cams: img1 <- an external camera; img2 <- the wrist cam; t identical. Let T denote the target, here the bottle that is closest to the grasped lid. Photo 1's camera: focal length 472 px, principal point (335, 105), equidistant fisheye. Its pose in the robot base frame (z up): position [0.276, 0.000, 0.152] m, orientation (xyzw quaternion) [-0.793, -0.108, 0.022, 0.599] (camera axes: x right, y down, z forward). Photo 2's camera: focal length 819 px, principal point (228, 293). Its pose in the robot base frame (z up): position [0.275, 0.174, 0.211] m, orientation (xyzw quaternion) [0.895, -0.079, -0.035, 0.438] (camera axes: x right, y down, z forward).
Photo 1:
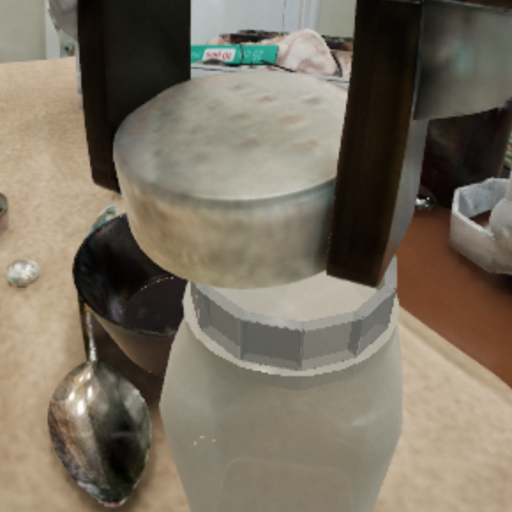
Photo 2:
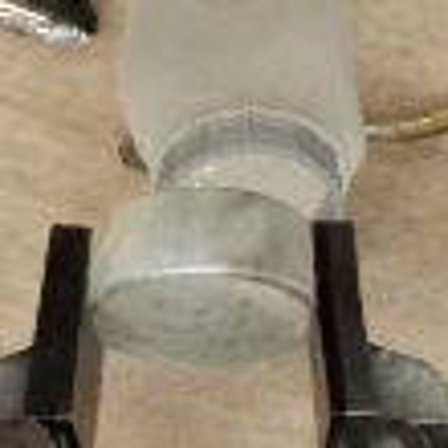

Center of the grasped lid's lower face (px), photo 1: (251, 202)
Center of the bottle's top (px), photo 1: (294, 257)
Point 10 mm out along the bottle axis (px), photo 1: (297, 206)
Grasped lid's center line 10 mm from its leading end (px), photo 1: (247, 152)
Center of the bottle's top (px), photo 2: (250, 216)
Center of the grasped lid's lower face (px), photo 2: (203, 247)
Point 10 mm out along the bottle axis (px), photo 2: (251, 257)
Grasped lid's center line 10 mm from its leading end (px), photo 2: (203, 297)
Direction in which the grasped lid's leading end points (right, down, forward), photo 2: [-0.02, -0.88, 0.47]
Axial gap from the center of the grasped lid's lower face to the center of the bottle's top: 8 mm
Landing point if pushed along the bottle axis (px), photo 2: (203, 215)
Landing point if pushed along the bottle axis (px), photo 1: (250, 242)
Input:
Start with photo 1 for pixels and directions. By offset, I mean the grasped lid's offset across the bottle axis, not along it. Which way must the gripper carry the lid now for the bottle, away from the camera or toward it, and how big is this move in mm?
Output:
Toward the camera, 4 mm.
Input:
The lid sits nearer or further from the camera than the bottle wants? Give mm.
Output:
Further, 4 mm.
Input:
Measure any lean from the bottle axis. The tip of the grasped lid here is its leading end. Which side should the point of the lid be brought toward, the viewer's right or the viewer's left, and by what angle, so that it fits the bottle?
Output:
The viewer's left, 4°
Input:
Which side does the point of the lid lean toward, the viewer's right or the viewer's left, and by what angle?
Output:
The viewer's right, 4°
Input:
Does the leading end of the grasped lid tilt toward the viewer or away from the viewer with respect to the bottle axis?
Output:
Away
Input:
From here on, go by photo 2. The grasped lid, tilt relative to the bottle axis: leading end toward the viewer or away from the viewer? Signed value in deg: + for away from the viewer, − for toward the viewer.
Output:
-10
